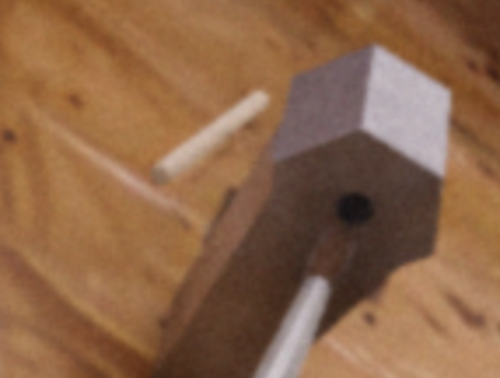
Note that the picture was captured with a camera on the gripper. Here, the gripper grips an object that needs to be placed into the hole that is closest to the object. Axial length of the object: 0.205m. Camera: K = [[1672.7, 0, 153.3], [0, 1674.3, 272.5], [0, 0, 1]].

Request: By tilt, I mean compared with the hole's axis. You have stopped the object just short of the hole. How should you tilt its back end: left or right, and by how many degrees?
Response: Right, 9°
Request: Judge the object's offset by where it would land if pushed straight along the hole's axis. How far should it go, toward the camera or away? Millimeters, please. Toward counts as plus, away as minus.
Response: +2.1 mm
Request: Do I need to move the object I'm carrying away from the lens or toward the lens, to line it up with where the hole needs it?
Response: I need to move it toward the lens.
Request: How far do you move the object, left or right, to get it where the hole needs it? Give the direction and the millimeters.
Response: 1.1 mm right
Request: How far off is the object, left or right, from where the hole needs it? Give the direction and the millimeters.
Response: 1.1 mm left
